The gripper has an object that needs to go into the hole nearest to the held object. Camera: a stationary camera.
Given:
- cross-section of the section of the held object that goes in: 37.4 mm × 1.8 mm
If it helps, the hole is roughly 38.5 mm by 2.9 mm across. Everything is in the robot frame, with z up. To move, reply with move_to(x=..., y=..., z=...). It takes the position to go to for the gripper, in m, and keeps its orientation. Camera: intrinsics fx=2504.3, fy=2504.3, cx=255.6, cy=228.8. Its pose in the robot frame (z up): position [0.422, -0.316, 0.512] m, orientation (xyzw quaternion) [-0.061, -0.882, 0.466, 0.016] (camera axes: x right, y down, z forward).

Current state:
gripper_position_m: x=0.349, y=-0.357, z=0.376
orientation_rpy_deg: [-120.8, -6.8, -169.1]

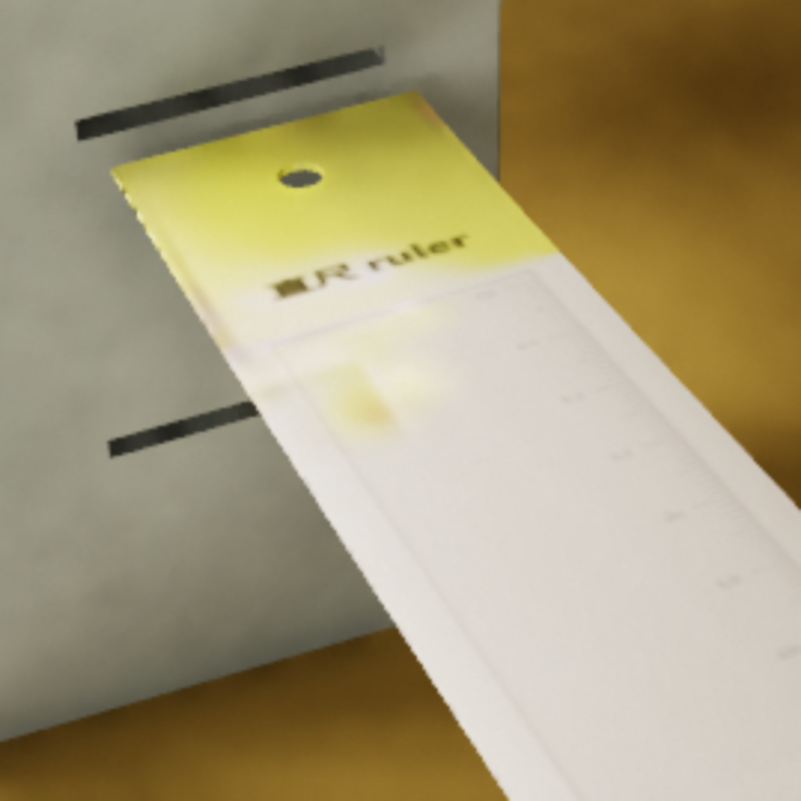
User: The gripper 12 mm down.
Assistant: move_to(x=0.349, y=-0.357, z=0.364)
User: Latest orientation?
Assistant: [-120.8, -6.8, -169.1]
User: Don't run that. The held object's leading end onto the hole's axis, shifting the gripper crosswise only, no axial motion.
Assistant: move_to(x=0.351, y=-0.357, z=0.378)
